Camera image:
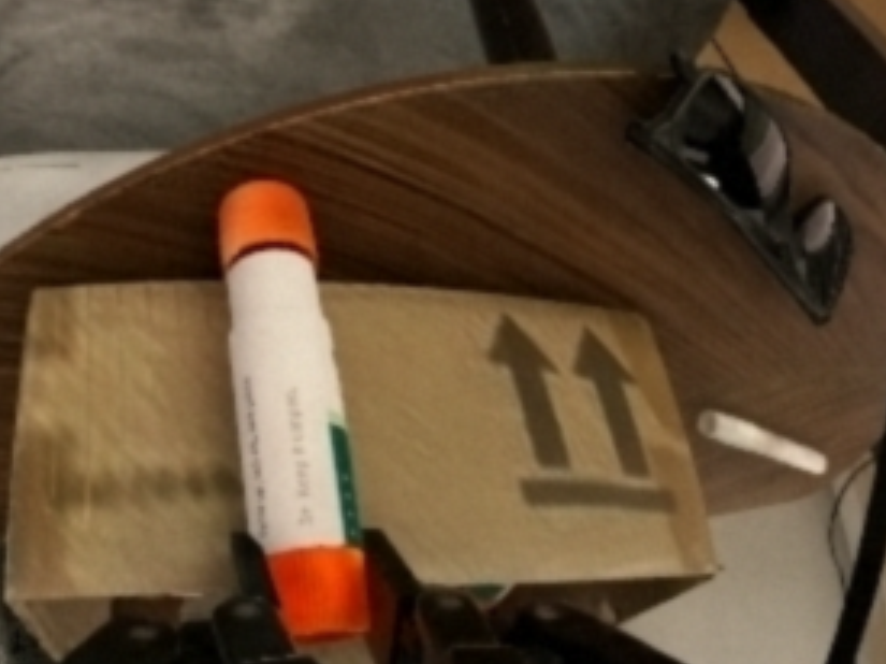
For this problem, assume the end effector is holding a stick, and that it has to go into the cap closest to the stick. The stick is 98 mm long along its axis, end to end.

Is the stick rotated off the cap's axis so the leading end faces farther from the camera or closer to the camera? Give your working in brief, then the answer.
If it were straight, the stick would be seen about 49° from end-on
It's seen about 55° from end-on
Its tail end leans 55 - 49 = 6° farther from the camera, so its leading end points closer to the camera
Final answer: closer
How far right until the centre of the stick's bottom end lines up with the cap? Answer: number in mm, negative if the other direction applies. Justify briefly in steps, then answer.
Leading end at [270, 275], cap at [270, 271]
Gap along the axis ≈ 1.9 mm
Pushed straight in, it lands at [270, 270]
Its miss has a component of 0.6 px left
Scale that way ≈ 3.65 px/mm
Offset = 0.6 / 3.65 = 0.2 mm
Final answer: 0.2
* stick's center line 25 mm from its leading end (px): [282, 353]
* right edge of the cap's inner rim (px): [314, 266]
